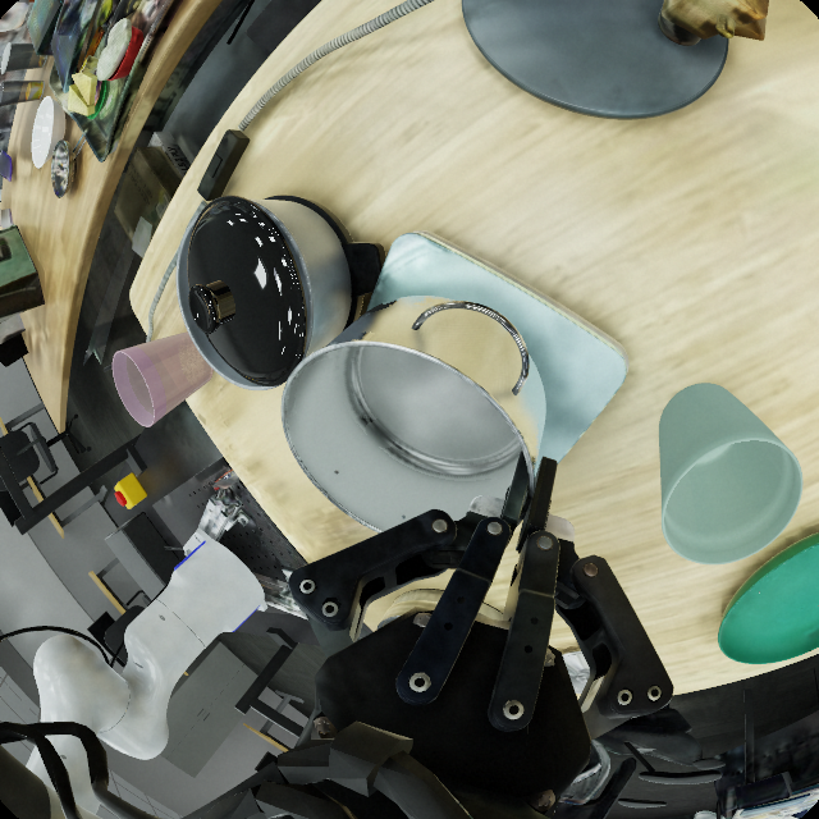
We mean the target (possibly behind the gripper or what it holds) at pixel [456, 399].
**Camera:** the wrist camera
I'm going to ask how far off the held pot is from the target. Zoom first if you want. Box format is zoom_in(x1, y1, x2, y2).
zoom_in(260, 130, 770, 640)
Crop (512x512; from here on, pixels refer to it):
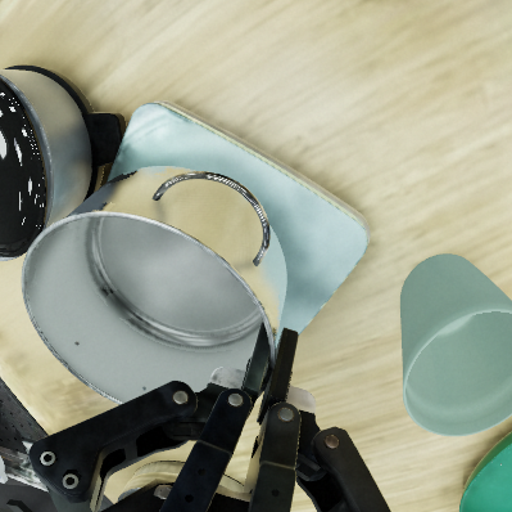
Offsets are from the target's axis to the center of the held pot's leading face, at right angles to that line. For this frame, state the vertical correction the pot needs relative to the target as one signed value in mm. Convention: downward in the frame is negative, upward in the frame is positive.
-13.3 mm
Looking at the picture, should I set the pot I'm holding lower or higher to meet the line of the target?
lower
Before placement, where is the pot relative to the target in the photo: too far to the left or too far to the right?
It's too far to the left.
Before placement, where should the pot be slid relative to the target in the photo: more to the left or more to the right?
It should be slid more to the right.
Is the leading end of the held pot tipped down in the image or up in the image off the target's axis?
up
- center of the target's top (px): (197, 270)
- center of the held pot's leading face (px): (180, 263)
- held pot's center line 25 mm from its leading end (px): (163, 292)
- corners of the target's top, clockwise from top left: (139, 94), (379, 235), (237, 404), (66, 295)
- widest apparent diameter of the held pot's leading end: 195 px
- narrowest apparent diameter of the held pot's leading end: 153 px
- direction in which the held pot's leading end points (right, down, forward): [0.39, -0.59, 0.71]
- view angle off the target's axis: 31°
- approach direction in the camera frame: [0.40, -0.44, 0.81]
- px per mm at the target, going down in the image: 1.5
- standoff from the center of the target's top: 21.1 mm
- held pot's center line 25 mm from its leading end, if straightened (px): (163, 284)
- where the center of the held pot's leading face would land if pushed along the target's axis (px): (192, 248)
